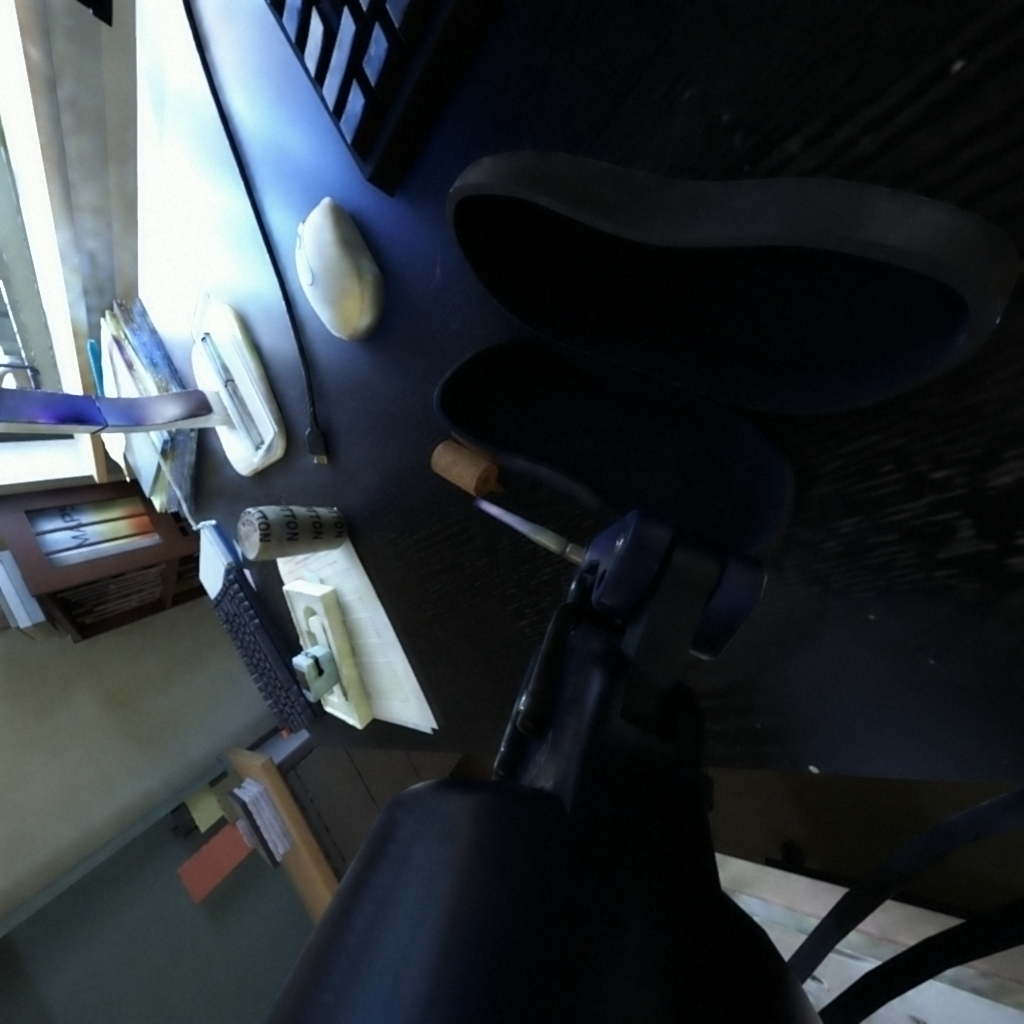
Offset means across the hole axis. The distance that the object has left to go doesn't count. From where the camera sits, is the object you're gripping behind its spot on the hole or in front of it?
In front
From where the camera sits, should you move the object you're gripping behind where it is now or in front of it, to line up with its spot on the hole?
Behind
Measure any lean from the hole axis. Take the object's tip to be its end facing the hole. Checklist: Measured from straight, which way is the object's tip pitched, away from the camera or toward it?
The tip is pitched 3.0° toward the camera.
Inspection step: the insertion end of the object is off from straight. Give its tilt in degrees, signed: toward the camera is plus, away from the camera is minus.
3.0°
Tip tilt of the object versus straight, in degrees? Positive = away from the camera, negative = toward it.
-3.0°
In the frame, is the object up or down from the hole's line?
It's down from the line in the frame.
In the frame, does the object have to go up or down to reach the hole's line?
It has to go up in the frame.
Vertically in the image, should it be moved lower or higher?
Higher
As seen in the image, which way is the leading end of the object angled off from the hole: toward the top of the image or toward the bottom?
bottom
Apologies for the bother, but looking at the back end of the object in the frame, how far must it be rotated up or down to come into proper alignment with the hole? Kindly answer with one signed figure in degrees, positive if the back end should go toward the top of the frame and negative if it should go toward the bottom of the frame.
-3.2°
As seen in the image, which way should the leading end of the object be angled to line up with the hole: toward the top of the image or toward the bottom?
top
